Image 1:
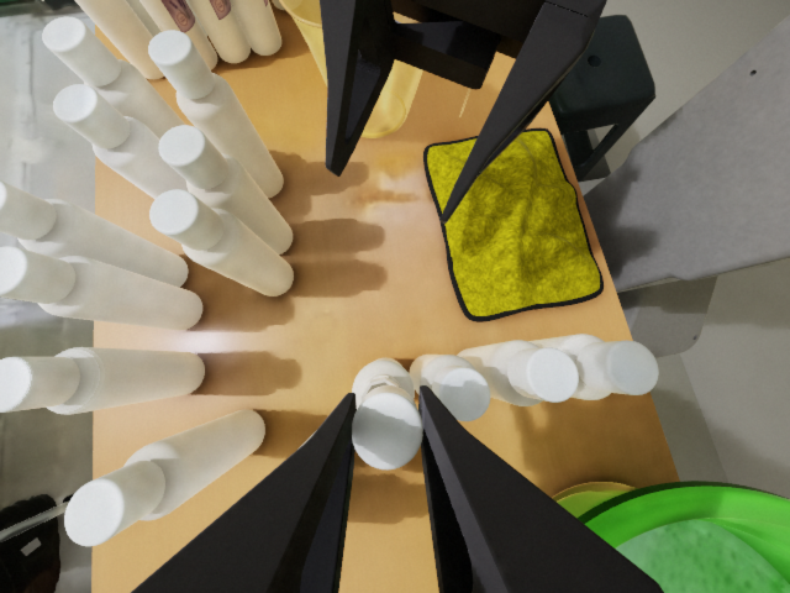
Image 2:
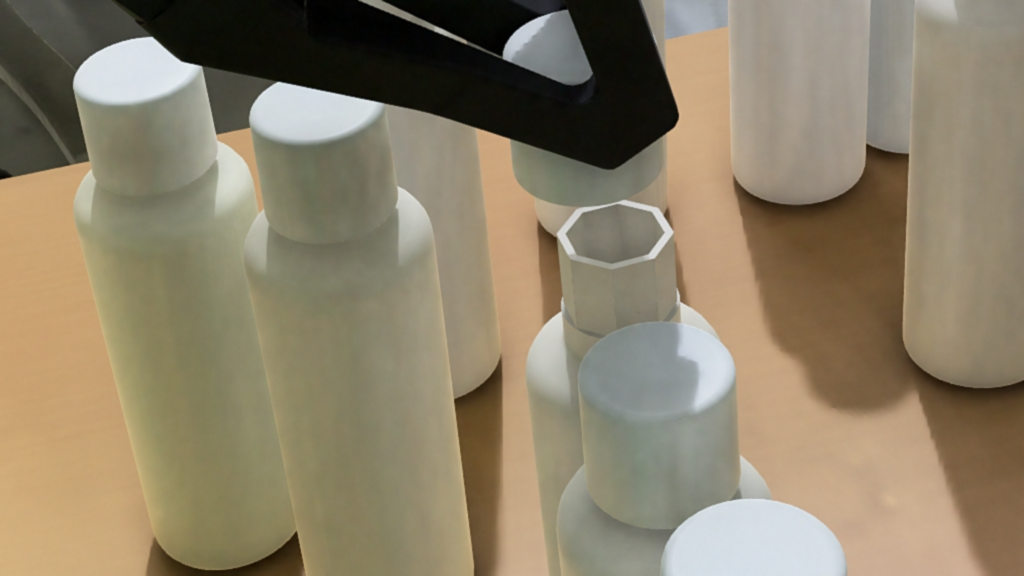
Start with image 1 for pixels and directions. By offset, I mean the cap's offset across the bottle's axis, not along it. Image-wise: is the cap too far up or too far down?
Too far down

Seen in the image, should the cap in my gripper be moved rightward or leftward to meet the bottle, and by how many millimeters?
Leftward, 3.0 mm
